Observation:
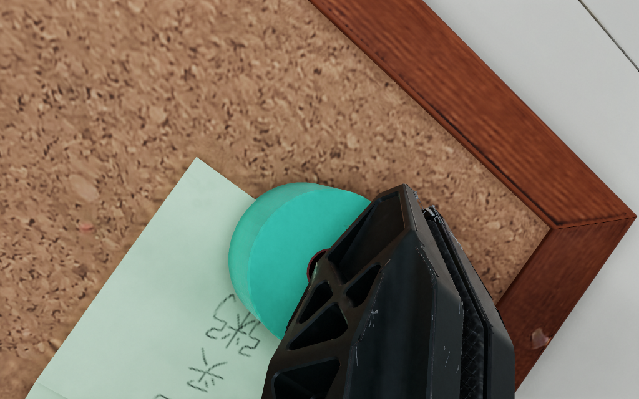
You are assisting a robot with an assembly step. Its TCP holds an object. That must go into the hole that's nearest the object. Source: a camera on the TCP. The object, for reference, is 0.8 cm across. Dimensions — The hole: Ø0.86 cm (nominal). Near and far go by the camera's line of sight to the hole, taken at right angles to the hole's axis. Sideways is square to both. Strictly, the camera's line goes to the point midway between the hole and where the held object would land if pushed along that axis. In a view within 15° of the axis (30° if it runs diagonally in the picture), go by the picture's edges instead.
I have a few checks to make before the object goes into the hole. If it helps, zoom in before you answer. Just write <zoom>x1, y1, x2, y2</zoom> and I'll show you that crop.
<zoom>200, 120, 430, 350</zoom>
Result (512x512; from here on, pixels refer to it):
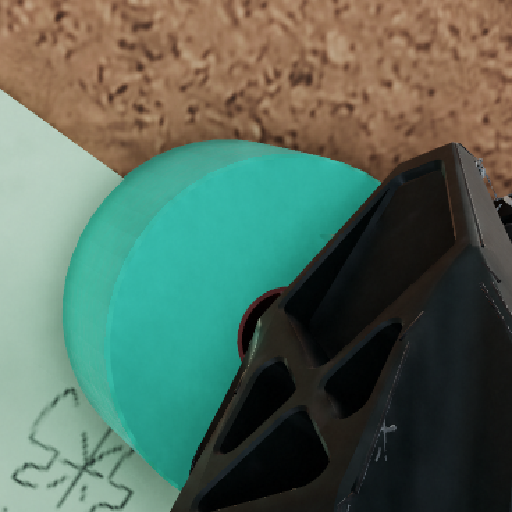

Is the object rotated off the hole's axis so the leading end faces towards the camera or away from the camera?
towards

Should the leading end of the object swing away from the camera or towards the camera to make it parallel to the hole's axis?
away

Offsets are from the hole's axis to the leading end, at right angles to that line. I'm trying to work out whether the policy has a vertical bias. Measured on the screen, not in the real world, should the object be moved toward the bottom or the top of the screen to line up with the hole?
Bottom

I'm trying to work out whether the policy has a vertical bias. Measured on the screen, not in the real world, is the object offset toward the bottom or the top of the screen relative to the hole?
Top

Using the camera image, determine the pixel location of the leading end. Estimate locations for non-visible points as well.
[319, 235]

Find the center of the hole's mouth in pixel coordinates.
[286, 337]

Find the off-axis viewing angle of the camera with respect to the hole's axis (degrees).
22.6°

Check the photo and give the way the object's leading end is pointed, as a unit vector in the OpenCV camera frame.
[-0.48, -0.15, 0.86]

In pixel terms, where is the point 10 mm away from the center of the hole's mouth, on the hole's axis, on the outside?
[325, 358]

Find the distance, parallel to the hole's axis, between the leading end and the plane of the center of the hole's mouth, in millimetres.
3.4 mm

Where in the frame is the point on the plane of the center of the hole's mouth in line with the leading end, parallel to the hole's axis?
[306, 230]
